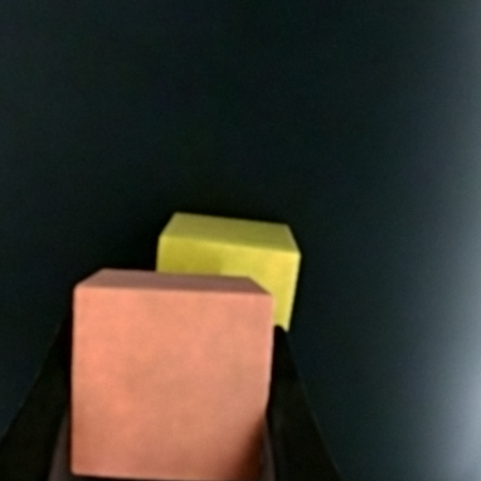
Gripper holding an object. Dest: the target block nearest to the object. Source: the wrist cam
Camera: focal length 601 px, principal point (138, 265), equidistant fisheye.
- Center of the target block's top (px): (220, 310)
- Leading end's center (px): (172, 348)
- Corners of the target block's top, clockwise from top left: (157, 234), (300, 252), (278, 382), (144, 364)
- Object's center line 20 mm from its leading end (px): (171, 369)
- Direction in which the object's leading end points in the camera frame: [0.06, -0.08, 1.00]
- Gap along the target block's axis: 13.7 mm
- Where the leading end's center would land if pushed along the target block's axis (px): (178, 327)
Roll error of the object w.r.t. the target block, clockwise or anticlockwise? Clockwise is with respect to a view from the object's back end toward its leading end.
Anticlockwise
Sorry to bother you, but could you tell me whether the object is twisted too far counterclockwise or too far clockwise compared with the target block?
Counterclockwise
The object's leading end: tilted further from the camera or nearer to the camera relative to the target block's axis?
Further
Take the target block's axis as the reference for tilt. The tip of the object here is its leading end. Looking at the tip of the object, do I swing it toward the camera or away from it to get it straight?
Toward
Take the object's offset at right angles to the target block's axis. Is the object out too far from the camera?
Yes
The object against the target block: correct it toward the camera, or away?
toward the camera
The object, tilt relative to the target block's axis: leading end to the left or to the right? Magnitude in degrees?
4° left
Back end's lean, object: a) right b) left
a
